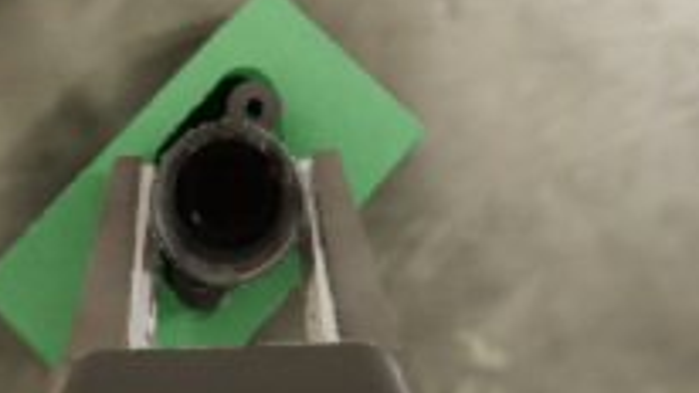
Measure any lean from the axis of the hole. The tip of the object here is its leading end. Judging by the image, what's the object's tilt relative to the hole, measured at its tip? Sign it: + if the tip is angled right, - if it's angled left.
3°

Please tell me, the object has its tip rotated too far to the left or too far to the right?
Too far to the right.

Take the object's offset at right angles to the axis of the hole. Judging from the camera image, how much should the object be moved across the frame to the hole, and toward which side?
2 mm toward the left

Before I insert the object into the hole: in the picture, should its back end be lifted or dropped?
Dropped

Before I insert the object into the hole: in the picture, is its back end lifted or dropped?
Lifted
